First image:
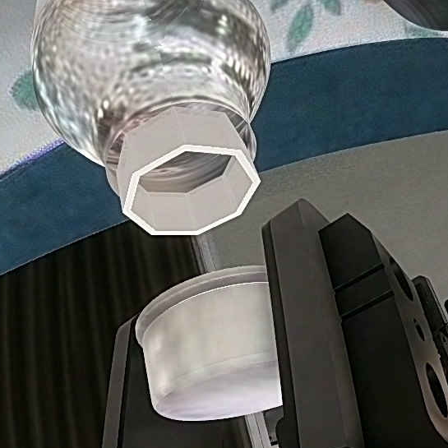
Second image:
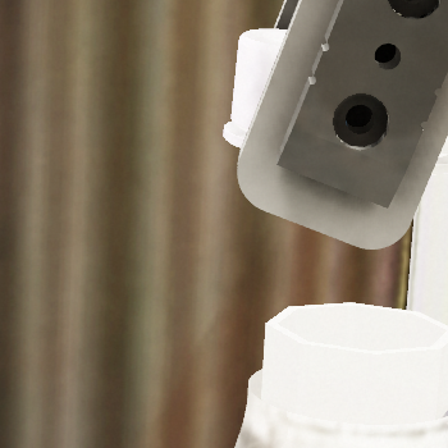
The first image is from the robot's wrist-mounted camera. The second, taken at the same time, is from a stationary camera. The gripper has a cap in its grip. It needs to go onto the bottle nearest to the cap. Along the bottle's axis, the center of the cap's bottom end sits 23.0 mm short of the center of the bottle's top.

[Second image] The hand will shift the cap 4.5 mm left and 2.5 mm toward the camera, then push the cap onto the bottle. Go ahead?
No. That move goes the wrong way. Swing the cap's tail end 3.2° left, pivoting on its leading end. Shift the cap 4.5 mm right and 2.5 mm toward the camera. Then push it straight on.
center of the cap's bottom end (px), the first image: (229, 317)
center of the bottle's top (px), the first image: (192, 195)
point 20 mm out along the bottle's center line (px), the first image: (219, 288)
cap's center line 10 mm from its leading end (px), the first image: (242, 373)
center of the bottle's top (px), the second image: (362, 326)
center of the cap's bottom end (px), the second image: (341, 151)
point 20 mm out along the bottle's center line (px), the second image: (374, 179)
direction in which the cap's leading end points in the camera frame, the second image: [-0.13, 0.96, 0.25]
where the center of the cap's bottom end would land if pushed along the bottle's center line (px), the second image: (329, 319)
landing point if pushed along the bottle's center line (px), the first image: (198, 211)
